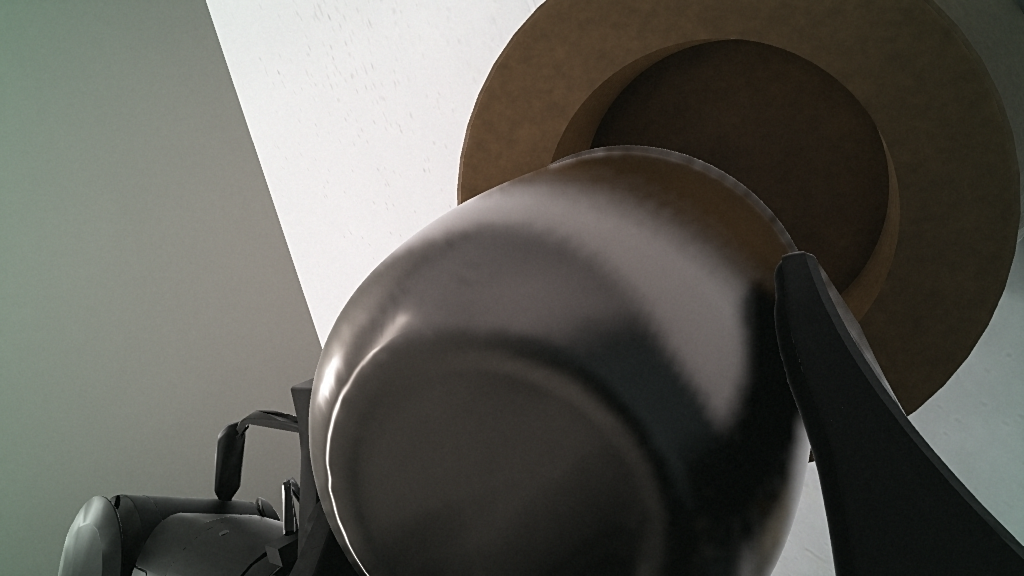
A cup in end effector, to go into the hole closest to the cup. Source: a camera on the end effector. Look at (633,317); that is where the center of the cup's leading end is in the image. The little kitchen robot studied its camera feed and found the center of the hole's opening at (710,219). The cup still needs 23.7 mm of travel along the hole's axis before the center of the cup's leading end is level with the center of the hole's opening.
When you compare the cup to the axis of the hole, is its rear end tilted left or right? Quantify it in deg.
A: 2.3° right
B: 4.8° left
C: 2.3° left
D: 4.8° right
C

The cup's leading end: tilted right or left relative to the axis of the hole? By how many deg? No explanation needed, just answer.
2.3° right

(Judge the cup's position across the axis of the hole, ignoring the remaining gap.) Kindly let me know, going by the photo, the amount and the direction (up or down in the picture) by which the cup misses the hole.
Down, 16.6 mm

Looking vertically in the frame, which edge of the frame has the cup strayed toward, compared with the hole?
The bottom edge

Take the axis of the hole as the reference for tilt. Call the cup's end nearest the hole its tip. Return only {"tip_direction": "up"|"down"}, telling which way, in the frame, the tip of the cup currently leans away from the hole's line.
{"tip_direction": "up"}

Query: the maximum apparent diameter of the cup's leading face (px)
353

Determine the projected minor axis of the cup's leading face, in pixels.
317

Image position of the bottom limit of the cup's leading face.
(630,470)

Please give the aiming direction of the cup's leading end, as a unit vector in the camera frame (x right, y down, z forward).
[0.36, -0.32, 0.88]

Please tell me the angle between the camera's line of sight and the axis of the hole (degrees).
12.2

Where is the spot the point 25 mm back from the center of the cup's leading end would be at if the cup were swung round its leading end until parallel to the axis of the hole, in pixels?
(604,357)

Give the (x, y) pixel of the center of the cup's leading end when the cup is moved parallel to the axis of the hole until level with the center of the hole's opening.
(654,288)

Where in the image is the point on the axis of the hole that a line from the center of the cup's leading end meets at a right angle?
(695,240)

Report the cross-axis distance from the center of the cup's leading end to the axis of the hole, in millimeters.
20.3
